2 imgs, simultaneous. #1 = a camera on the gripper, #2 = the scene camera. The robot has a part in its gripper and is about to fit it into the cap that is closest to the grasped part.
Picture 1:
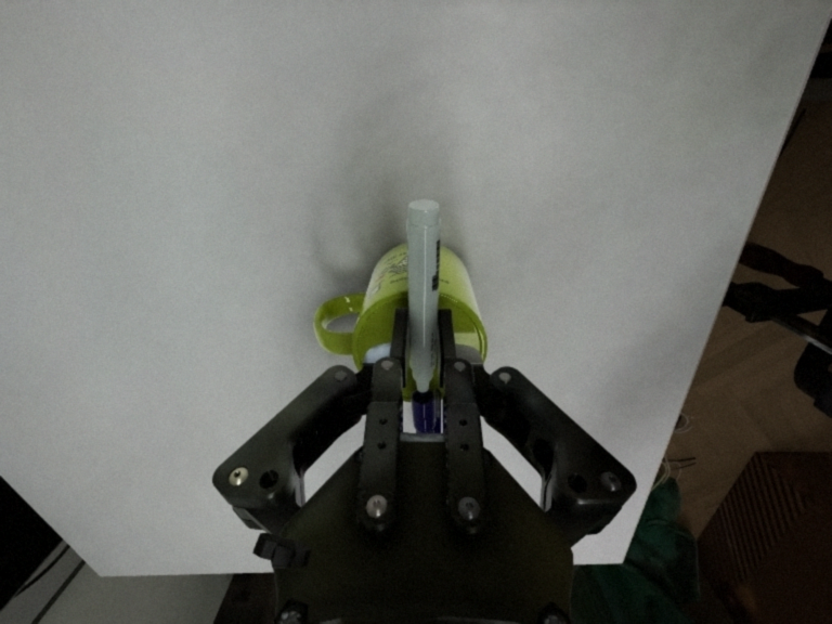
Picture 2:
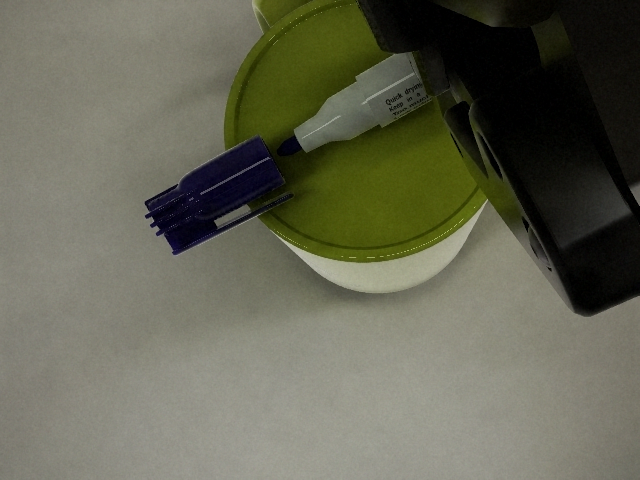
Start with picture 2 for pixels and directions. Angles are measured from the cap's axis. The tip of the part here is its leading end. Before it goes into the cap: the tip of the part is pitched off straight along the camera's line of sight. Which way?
Away from the lens

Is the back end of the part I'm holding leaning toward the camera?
Yes.

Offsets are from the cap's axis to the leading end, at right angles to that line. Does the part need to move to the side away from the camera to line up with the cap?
Yes
